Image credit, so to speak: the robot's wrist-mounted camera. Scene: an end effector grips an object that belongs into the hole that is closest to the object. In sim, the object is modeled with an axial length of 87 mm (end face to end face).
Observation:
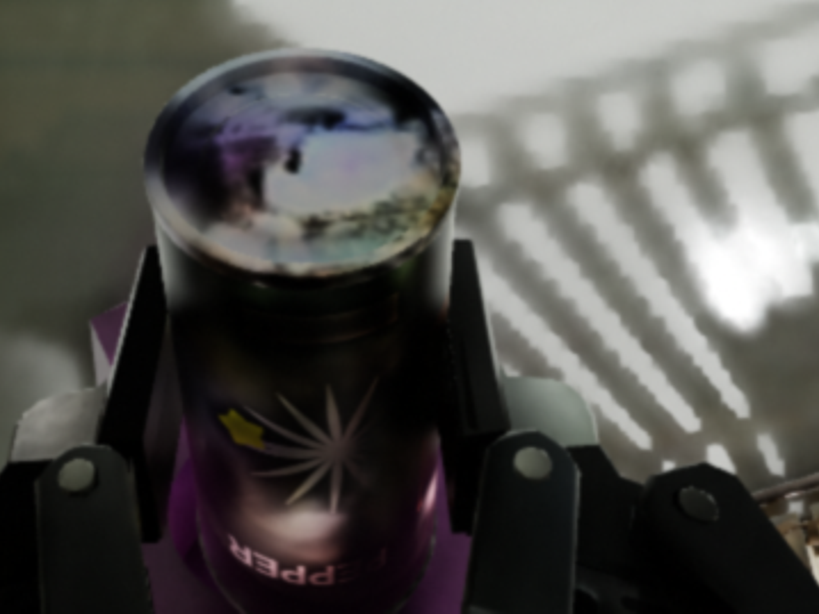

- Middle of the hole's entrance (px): [284, 501]
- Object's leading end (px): [316, 510]
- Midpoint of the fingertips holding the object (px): [310, 277]
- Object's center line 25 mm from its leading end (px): [312, 427]
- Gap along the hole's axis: 5.3 mm
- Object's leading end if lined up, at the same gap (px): [283, 479]
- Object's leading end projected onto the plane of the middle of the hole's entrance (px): [317, 532]
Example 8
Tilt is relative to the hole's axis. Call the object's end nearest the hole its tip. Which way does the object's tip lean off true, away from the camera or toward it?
Away
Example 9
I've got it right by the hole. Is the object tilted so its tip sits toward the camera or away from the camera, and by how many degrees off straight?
Tip away from the camera, 13.5°
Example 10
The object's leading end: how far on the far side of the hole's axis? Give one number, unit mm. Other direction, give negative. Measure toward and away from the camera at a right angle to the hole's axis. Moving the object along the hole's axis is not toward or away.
-7.2
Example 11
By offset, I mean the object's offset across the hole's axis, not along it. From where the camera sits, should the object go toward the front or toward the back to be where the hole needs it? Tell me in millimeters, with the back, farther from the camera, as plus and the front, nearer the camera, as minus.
+7.2 mm
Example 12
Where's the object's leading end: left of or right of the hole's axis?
Right
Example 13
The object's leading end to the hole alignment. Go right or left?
Left
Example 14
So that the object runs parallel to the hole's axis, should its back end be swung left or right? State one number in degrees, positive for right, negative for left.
1.0
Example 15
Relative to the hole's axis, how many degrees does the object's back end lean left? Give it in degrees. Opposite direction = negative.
1.0
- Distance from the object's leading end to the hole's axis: 9.3 mm
